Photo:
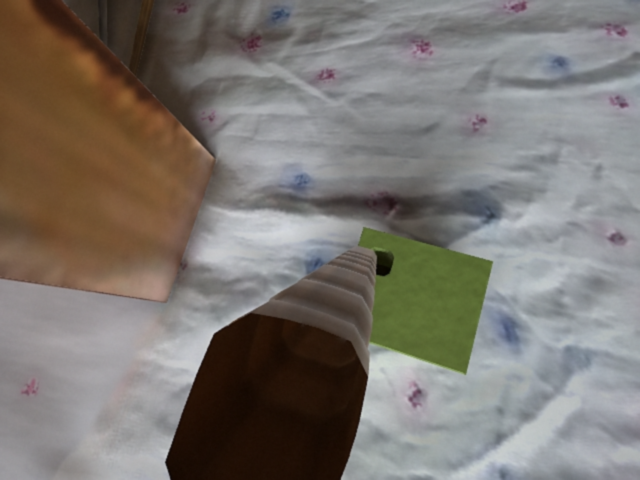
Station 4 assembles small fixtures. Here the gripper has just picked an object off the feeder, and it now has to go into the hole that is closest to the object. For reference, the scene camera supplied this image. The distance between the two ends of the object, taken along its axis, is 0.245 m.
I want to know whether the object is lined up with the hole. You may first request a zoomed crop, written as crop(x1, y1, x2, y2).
crop(310, 200, 420, 310)
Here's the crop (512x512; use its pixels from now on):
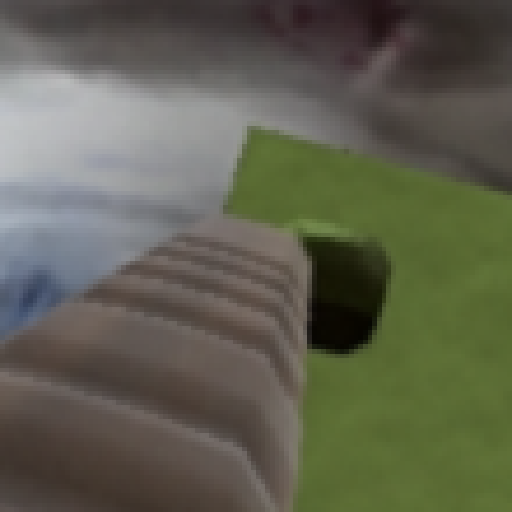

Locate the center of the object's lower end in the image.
(238, 283)

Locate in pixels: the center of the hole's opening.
(321, 286)

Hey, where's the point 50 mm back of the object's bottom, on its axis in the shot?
(159, 422)

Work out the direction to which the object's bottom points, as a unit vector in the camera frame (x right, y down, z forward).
[0.15, -0.02, 0.99]

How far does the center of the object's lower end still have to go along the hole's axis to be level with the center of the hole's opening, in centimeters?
Hard to tell when looking along the axis: probably 1 to 2.2 cm. A side view would settle it.

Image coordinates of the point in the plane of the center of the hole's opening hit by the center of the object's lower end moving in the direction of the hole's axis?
(252, 326)

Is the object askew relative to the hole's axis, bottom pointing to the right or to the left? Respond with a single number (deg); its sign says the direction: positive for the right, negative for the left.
-1

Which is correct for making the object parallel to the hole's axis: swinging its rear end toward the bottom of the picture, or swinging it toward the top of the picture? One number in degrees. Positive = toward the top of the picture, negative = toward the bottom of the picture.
+15

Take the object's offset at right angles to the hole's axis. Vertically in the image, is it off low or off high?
Low

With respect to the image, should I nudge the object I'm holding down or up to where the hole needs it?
up
